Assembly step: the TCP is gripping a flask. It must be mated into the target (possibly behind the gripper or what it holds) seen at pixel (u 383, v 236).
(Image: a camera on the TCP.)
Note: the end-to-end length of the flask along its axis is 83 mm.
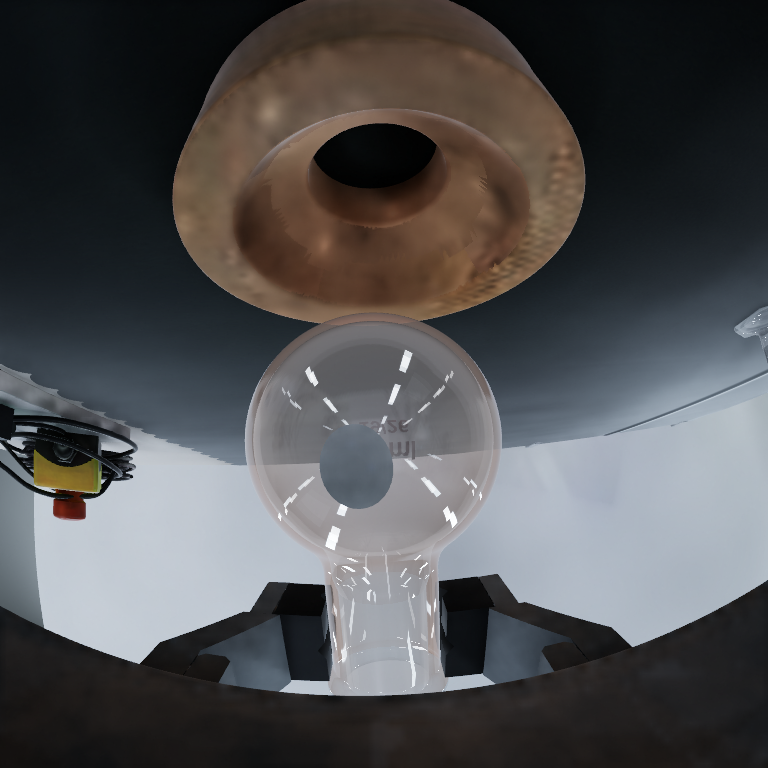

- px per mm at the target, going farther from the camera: 3.3
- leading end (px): [367, 318]
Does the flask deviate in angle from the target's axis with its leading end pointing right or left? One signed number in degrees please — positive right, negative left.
+1
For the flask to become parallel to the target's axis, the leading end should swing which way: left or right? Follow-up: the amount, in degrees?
left, 1°
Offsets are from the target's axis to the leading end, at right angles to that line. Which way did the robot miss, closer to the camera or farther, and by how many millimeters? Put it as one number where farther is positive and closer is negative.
+14.1 mm
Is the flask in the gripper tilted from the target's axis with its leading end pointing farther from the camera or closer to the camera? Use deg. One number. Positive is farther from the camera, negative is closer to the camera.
-10
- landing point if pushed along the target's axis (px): [364, 278]
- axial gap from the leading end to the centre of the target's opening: 10.2 mm
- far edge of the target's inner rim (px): [386, 307]
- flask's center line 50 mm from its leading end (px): [380, 558]
